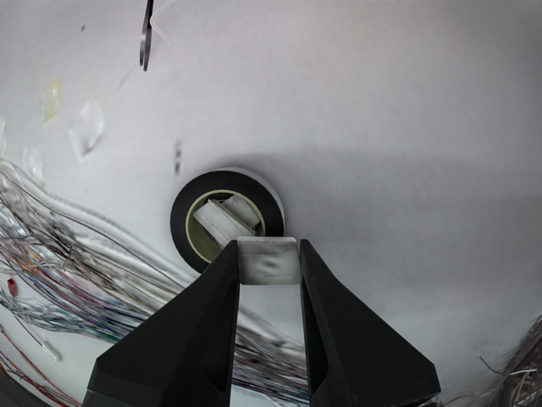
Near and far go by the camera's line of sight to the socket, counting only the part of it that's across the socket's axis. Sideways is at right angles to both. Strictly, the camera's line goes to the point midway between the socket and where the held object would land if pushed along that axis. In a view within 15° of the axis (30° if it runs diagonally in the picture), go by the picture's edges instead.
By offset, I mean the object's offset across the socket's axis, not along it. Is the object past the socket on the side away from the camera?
Yes
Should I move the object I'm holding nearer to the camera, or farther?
I should move it nearer.
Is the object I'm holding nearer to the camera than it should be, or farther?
It's farther than it should be.
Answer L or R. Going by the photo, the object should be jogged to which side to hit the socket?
L
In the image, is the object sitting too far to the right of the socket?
Yes
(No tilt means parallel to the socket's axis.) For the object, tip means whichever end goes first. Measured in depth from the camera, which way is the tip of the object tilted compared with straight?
Away from the camera
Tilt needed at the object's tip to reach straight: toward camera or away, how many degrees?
Toward, 8.0°
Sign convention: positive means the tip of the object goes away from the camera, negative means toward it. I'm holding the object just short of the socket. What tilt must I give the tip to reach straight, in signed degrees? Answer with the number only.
-8.0
